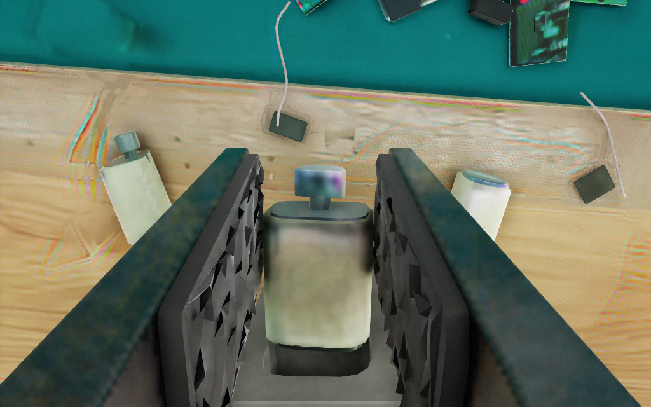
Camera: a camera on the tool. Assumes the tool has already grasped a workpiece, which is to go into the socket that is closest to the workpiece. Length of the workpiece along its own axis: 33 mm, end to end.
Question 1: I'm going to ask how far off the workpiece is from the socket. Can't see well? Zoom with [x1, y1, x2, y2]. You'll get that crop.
[200, 67, 540, 407]
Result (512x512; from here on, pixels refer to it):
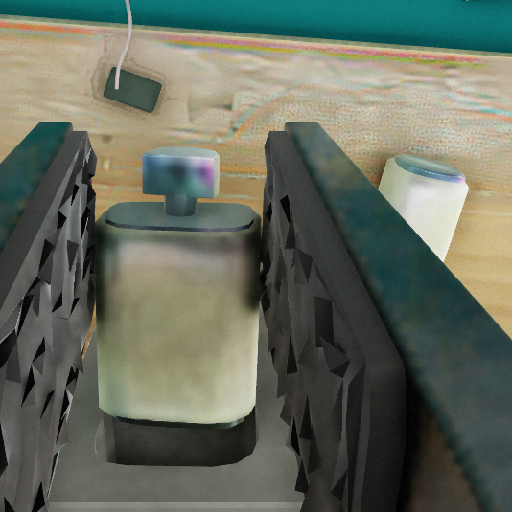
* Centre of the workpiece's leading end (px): (177, 407)
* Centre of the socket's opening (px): (177, 430)
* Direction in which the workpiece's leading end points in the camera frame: [-0.01, 0.97, 0.26]
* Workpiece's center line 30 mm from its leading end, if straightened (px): (164, 188)
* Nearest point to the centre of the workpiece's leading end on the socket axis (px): (176, 408)
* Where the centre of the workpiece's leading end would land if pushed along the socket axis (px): (179, 429)
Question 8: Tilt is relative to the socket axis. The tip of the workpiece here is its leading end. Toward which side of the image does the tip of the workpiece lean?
Left
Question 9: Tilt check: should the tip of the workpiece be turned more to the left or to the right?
right
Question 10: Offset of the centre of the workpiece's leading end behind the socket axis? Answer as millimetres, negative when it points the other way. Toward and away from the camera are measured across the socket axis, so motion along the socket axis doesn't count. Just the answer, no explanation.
0.2
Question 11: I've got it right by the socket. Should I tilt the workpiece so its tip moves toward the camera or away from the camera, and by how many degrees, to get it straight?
Tip away from the camera, 4°
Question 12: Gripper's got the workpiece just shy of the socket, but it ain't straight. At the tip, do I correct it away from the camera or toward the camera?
Away
